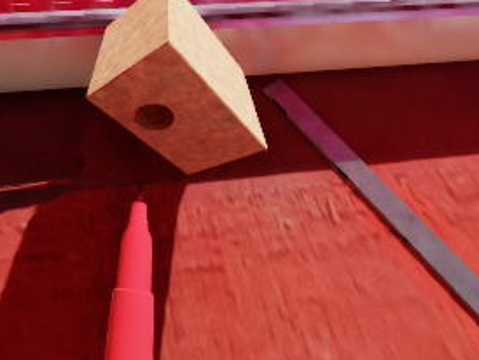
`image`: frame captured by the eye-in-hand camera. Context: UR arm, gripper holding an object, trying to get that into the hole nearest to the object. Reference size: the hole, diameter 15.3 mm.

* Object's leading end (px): (140, 180)
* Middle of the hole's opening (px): (153, 118)
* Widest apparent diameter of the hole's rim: 41 px
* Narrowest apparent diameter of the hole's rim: 27 px
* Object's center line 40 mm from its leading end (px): (130, 334)
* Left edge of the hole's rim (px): (133, 116)
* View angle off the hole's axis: 48.5°
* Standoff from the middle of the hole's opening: 22.3 mm
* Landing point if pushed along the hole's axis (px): (144, 129)
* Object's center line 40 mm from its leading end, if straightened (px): (130, 334)
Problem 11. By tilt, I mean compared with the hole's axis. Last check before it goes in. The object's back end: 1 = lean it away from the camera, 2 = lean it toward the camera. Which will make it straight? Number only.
2
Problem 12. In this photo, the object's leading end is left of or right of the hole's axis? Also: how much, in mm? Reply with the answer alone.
Left, 3.4 mm
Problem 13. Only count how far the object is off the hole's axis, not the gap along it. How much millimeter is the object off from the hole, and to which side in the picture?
3.4 mm to the left
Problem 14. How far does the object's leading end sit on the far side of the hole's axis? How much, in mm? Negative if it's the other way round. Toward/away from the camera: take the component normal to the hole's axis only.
7.3
